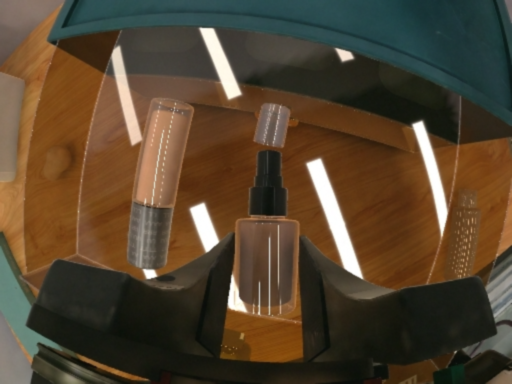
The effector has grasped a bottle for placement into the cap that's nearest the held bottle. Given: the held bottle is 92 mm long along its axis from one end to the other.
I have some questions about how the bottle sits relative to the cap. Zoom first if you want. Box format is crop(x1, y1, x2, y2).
crop(210, 120, 340, 250)
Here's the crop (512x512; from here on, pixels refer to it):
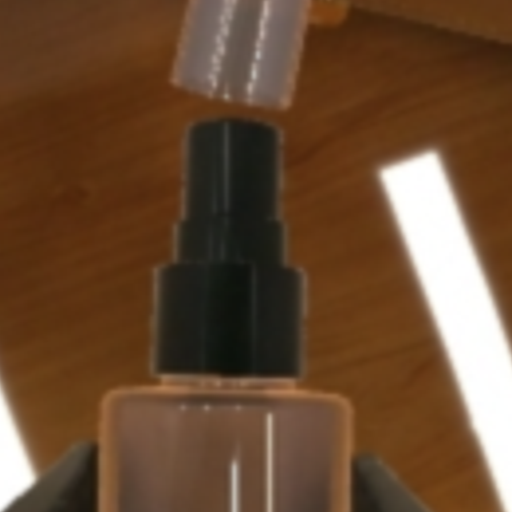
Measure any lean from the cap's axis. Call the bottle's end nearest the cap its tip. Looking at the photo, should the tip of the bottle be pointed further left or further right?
It should be pointed further right.
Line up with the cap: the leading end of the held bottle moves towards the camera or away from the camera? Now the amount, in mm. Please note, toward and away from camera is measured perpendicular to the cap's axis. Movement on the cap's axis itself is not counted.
Can't tell exactly from this view: somewhere between 2.0 mm towards and 18.0 mm away. I'd look again from closer, or from another side.
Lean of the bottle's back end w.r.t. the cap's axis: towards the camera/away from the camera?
towards
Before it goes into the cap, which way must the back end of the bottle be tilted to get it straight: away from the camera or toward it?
The back end must be tilted 10° away from the camera.
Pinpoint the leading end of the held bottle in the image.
[233, 129]
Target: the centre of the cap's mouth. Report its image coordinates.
[230, 93]
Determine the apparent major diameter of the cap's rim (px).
110
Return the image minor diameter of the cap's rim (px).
15
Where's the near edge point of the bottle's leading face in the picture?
[234, 116]
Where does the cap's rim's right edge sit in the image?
[285, 105]
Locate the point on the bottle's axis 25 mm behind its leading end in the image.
[229, 293]
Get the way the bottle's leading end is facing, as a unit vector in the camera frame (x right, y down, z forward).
[0.03, -0.99, 0.11]
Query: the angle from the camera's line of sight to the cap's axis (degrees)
82
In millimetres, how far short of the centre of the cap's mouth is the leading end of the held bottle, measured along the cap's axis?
6.2 mm
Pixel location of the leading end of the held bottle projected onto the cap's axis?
[222, 131]
